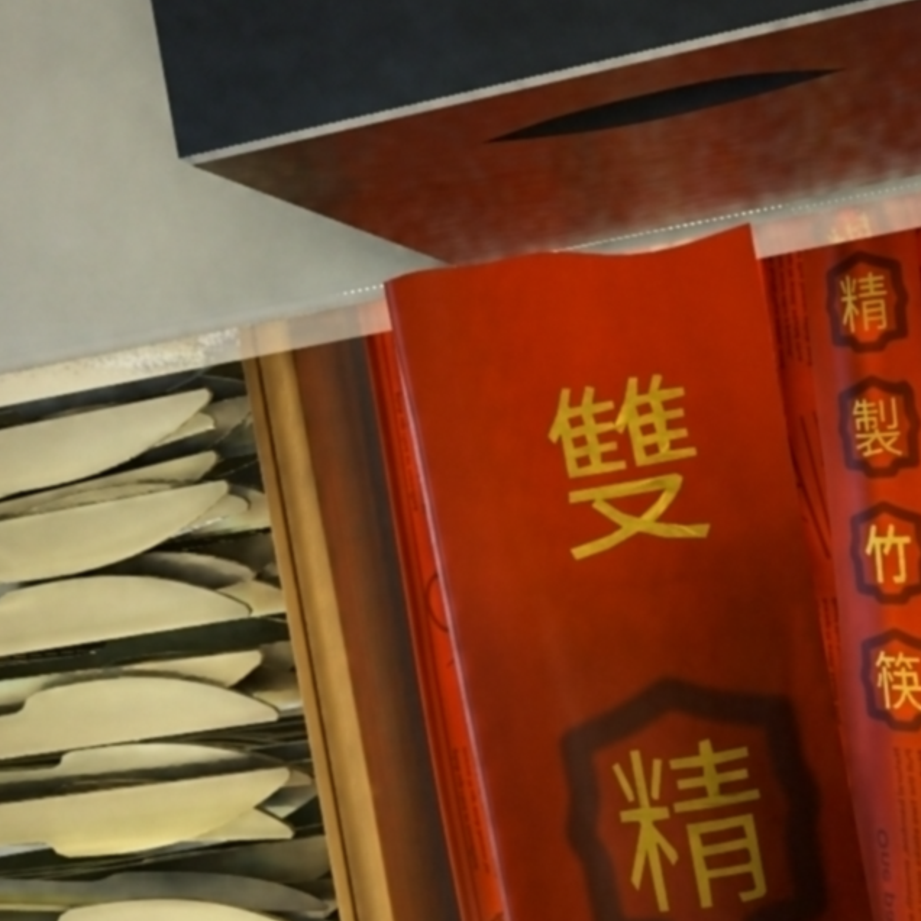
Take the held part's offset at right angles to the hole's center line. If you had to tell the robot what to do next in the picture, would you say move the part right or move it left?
I'd say move it right.
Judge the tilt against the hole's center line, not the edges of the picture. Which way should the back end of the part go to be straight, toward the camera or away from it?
Toward the camera, by 4°.
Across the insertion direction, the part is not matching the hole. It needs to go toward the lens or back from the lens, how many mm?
Back from the lens, 10 mm.
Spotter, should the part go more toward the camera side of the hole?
No
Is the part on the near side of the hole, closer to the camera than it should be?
Yes
